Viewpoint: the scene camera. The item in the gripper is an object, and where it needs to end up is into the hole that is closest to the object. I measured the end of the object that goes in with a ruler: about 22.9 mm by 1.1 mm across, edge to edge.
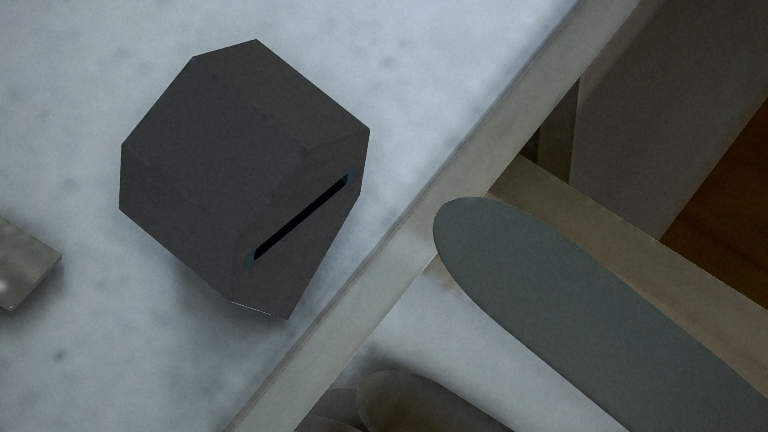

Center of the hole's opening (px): [301, 216]
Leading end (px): [442, 206]
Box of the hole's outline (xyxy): [253, 172, 348, 262]
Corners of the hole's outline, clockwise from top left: [254, 250], [348, 172], [346, 183], [253, 262]
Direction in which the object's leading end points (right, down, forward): [-0.73, -0.60, 0.32]
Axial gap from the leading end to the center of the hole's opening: 18.5 mm
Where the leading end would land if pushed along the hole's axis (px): [369, 148]

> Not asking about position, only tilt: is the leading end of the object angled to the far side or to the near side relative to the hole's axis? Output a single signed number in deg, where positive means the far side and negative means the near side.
-0.4

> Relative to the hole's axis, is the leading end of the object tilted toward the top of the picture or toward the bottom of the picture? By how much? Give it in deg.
0.6 degrees up

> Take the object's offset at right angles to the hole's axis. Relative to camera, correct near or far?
Near

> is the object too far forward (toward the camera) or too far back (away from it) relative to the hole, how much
too far back, 5.5 mm
